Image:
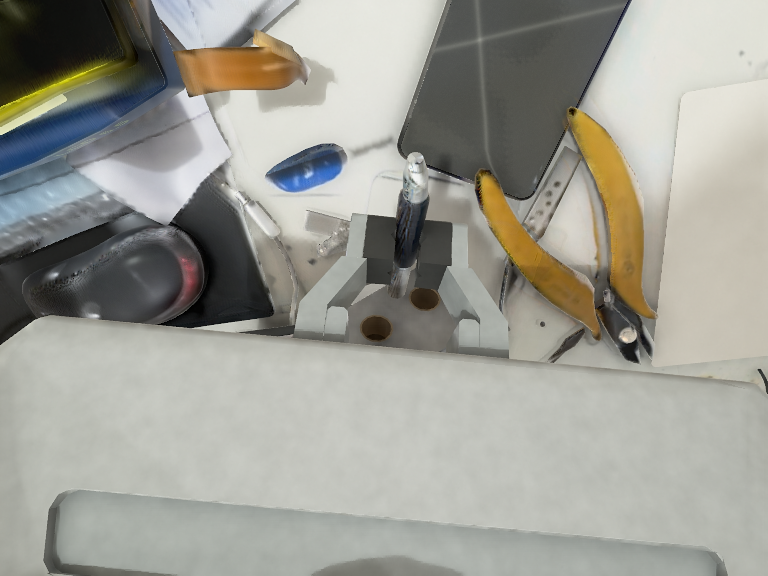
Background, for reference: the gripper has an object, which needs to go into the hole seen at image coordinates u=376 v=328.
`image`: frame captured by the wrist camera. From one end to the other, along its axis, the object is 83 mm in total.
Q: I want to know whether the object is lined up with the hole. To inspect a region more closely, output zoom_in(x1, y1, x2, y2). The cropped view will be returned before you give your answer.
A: zoom_in(340, 240, 470, 370)
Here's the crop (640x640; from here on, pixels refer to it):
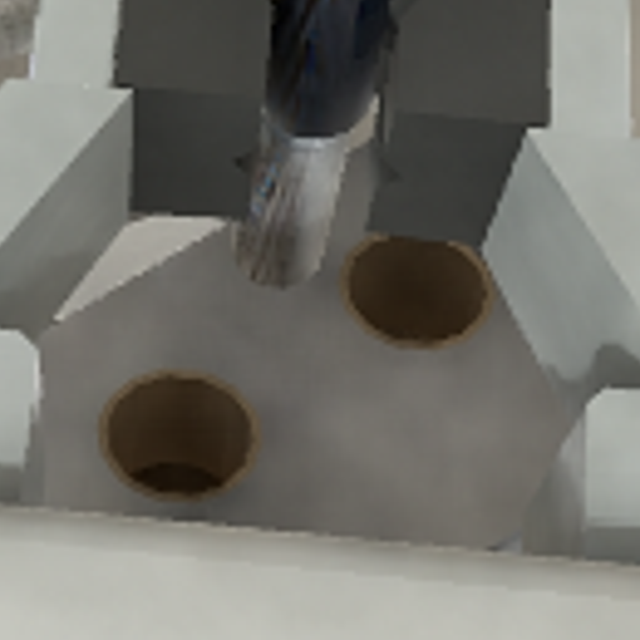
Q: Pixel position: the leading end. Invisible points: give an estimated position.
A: [276, 253]
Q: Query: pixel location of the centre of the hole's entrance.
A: [179, 434]
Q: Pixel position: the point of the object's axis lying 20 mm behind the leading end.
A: [291, 148]
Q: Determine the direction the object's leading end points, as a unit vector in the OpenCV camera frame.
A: [-0.03, 0.42, 0.91]
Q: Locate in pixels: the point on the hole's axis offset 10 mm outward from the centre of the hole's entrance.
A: [183, 378]
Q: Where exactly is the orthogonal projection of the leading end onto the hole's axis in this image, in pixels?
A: [185, 355]
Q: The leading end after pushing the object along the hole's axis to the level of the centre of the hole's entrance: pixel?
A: [265, 336]
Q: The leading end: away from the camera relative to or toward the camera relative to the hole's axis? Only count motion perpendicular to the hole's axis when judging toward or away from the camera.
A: away
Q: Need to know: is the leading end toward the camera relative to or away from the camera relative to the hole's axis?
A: away
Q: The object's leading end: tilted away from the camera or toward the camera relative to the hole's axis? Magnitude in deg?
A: 9 degrees away
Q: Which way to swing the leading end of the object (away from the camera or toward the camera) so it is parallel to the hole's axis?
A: toward
